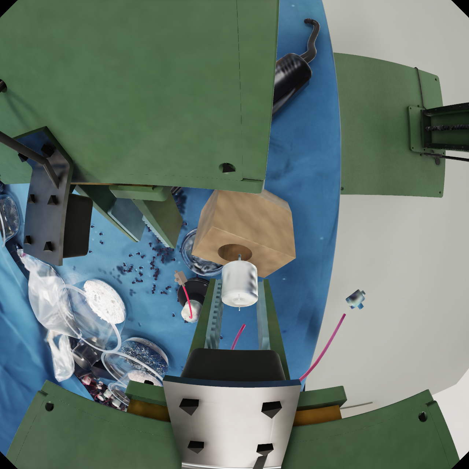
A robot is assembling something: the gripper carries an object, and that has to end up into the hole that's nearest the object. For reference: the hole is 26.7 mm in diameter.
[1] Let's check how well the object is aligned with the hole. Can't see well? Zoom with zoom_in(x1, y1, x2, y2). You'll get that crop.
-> zoom_in(130, 170, 320, 360)
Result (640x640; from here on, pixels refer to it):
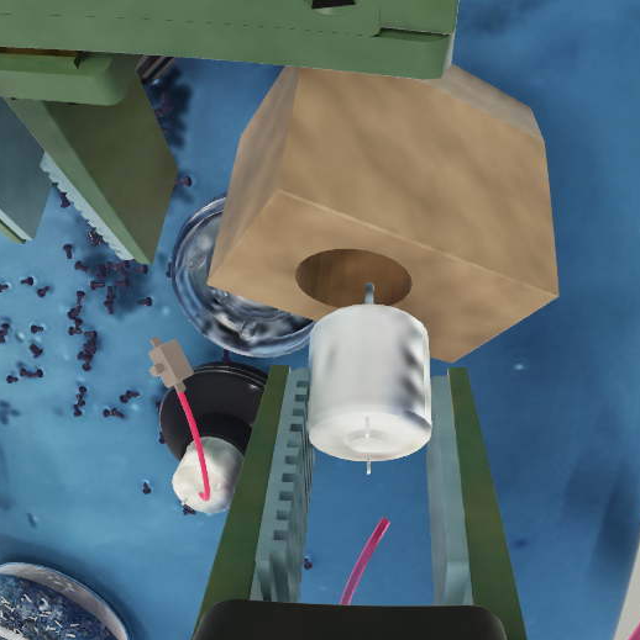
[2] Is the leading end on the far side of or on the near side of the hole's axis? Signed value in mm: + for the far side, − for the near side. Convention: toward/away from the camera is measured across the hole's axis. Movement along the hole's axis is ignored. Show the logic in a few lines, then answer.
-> Leading end at (369, 284), hole at (353, 281)
Gap along the axis ≈ 5.5 mm
Pushed straight in, it lands at (371, 263)
Its miss has a component of 19.5 px to the near side
Scale that way ≈ 2.38 px/mm
Offset = 19.5 / 2.38 = 8.2 mm
Answer: -8.2
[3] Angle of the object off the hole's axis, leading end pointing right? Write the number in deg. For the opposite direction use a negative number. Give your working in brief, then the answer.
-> Leading end at (369, 284)
50 mm back along its center line: (367, 508)
If it were straight, that would be at (349, 515)
The difference has a component of 16.1 px right
At about 5.55 px/mm, that's 16.1 / 5.55 = 2.9 mm
Its rear end leans asin(2.9 / 50) = 3° that way, so its leading end points left
Answer: -3
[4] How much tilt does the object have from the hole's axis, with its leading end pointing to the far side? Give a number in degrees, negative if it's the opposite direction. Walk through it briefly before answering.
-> If it were straight, the object would be seen about 59° from end-on
It's seen about 53° from end-on
Its rear end leans 59 - 53 = 6° to the near side, so its leading end points to the far side
Answer: 6
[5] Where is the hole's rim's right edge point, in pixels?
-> (412, 286)
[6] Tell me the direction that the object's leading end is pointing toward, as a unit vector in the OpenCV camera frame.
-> [0.02, -0.74, 0.67]
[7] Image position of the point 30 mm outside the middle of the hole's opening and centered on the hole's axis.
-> (341, 404)
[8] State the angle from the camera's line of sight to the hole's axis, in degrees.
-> 59°
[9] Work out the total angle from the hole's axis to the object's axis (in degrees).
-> 7°
